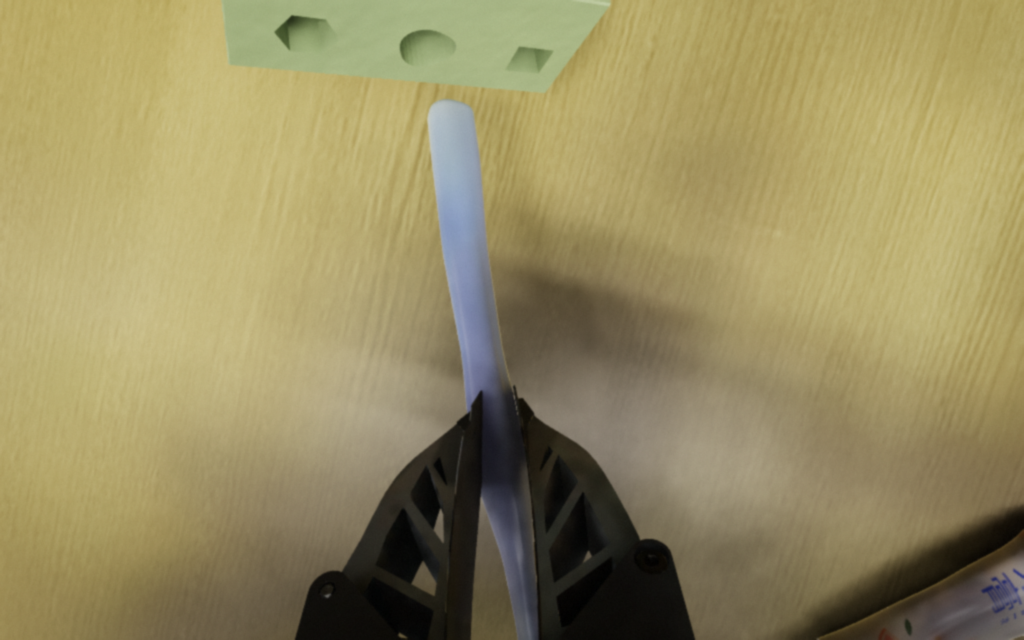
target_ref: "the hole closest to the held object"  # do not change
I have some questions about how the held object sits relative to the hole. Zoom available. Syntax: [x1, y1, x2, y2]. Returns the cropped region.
[310, 0, 670, 360]
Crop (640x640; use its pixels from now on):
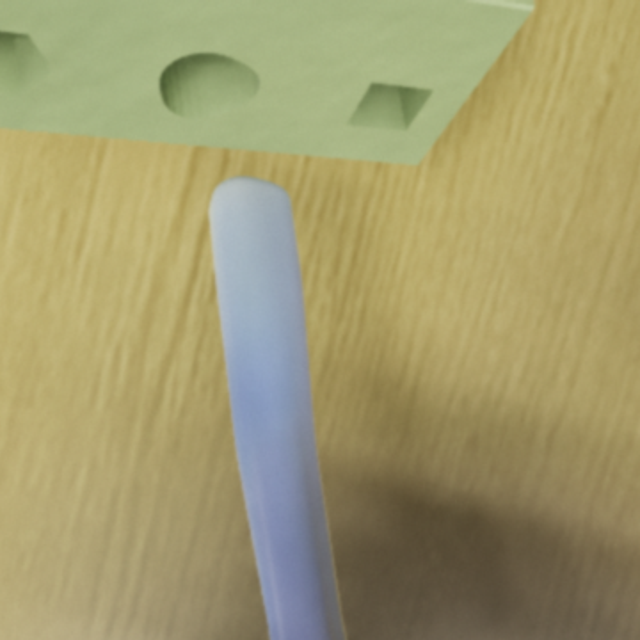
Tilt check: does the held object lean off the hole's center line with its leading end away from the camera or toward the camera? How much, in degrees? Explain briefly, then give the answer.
If it were straight, the held object would be seen about 60° from end-on
It's seen about 59° from end-on
Its back end leans 60 - 59 = 1° toward the camera, so its leading end points away from the camera
=> 1° away
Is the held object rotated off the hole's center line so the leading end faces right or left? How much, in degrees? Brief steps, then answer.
Leading end at [245, 190]
50 mm back along its center line: [282, 467]
If it were straight, that would be at [285, 467]
The difference has a component of 2.6 px left
At about 6.11 px/mm, that's 2.6 / 6.11 = 0.4 mm
Its back end leans asin(0.4 / 50) = 0° that way
=> 0°
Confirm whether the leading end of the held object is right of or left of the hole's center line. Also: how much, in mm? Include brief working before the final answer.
Leading end at [245, 190], hole at [207, 87]
Gap along the axis ≈ 16.4 mm
Pushed straight in, it lands at [232, 105]
Its miss has a component of 22.4 px right
Scale that way ≈ 5.82 px/mm
Offset = 22.4 / 5.82 = 3.8 mm
=> 3.8 mm right
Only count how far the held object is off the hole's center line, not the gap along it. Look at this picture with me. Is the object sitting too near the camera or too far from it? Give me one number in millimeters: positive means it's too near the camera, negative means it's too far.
-5.7 mm
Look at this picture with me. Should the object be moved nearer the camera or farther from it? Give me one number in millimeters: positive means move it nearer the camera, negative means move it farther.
+5.7 mm
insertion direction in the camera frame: [-0.15, -0.97, 0.17]
